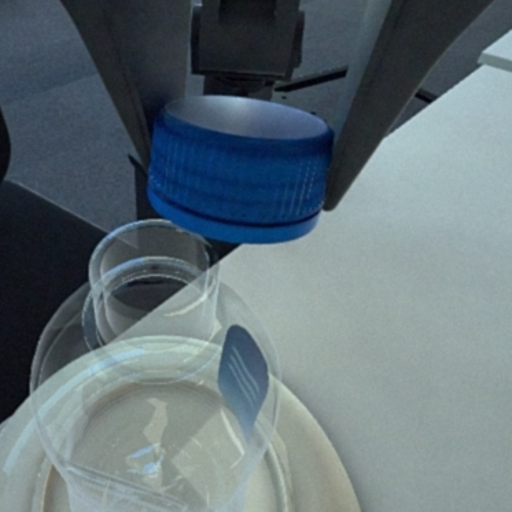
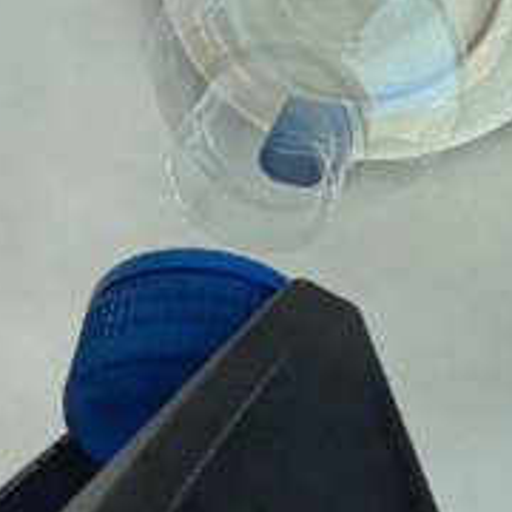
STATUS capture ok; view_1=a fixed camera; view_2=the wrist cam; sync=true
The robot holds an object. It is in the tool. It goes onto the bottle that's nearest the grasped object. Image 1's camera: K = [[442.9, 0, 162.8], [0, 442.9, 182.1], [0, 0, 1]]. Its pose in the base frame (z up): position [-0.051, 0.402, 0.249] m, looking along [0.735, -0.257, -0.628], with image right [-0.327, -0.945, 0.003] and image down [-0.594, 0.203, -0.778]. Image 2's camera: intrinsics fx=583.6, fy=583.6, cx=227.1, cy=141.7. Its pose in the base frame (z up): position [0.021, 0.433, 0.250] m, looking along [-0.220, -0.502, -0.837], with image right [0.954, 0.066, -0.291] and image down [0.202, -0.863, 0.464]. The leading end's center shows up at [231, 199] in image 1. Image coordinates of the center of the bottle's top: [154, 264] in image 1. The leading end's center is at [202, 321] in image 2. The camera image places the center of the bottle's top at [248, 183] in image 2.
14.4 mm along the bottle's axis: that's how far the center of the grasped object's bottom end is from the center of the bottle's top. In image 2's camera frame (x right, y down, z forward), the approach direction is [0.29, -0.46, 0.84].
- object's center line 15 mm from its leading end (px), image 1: [244, 123]
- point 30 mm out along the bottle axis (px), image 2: [174, 331]
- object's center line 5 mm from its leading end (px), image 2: [198, 353]
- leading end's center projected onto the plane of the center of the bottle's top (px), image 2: [231, 257]
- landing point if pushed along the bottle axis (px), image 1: [224, 251]
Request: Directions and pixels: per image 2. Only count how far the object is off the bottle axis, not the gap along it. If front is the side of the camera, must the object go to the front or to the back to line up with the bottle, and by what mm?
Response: To the front, 14.8 mm.
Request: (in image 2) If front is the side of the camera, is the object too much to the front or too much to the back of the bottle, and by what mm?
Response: Too much to the back, 14.8 mm.
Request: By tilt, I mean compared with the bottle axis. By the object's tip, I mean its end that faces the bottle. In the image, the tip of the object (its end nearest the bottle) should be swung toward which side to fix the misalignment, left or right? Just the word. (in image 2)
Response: right
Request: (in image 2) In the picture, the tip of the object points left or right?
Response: left
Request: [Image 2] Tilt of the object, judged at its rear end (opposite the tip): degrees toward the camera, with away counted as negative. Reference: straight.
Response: -6°
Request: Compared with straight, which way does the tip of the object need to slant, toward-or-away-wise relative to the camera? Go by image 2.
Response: Away from the camera
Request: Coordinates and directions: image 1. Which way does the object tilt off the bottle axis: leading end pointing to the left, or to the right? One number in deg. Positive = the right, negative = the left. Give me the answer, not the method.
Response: -4
